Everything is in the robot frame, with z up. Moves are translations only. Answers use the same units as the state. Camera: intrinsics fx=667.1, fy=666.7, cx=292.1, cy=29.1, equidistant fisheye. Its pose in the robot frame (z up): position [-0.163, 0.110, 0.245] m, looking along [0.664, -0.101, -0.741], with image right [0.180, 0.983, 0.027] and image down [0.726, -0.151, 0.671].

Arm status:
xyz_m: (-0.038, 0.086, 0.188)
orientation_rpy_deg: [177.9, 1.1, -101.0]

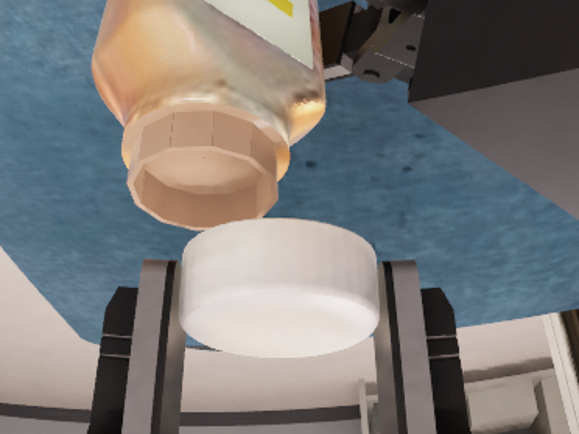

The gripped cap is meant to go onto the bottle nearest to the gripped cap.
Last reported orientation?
[177.9, 1.1, -101.0]
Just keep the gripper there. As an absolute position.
(-0.038, 0.086, 0.188)
